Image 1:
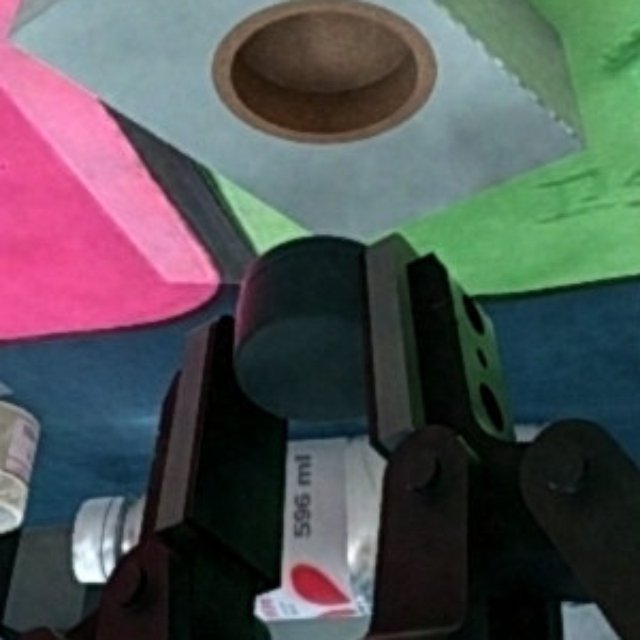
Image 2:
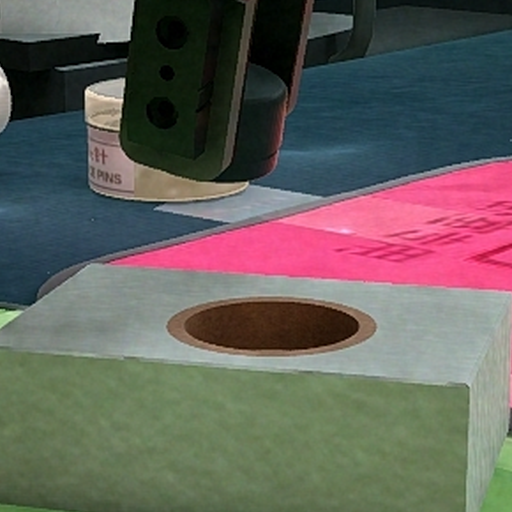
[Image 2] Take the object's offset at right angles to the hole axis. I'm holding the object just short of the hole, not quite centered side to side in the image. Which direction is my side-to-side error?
Leftward.
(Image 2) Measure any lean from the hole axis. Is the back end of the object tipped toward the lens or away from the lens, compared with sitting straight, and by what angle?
Toward the lens, 11°
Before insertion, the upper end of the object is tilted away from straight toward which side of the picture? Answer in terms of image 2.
Right
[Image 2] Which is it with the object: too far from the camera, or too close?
Too far from the camera, 19.5 mm.
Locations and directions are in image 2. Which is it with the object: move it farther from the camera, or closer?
Move it closer to the camera, 19.5 mm.
